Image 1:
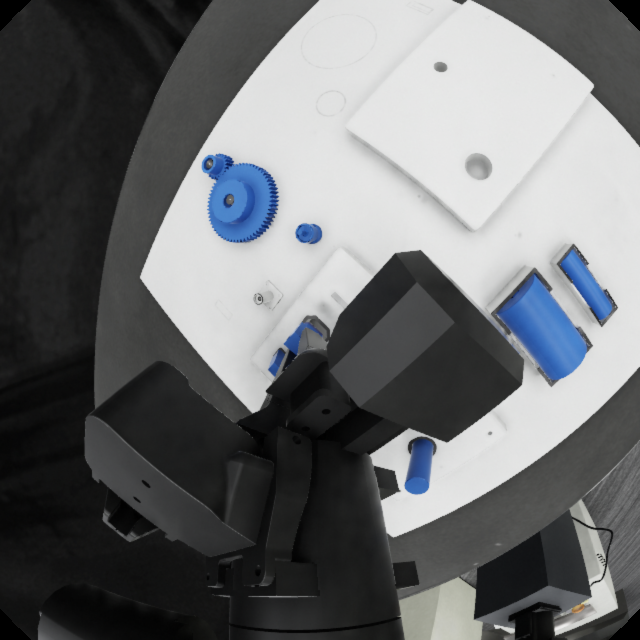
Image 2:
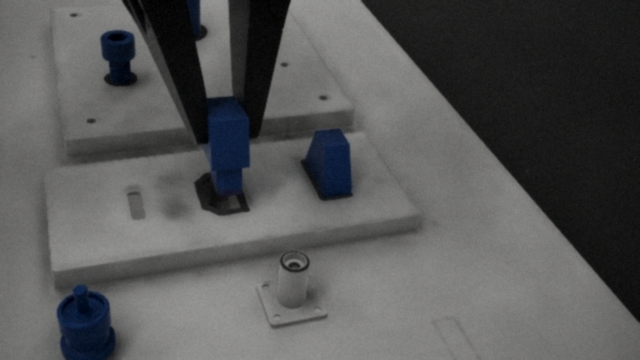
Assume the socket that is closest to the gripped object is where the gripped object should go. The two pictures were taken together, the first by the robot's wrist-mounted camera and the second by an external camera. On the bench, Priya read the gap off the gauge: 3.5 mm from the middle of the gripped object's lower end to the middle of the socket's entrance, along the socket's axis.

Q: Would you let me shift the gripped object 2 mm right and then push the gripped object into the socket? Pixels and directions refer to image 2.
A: Not yet. That move goes the wrong way. Tilt the gripped object's tail end 2.2 degrees right and 11.6 degrees towards the camera, pivoting on its leading end. Shift the gripped object 2 mm left. Then slide it straight in.
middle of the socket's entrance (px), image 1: [316, 329]
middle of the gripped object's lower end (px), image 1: [312, 331]
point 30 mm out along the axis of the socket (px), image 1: [297, 341]
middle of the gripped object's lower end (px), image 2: [225, 184]
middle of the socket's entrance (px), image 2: [220, 192]
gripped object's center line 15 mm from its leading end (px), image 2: [224, 142]
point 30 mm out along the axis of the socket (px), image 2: [220, 116]
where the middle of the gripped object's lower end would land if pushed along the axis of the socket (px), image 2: [225, 192]
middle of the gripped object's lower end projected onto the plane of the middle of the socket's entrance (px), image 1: [314, 330]
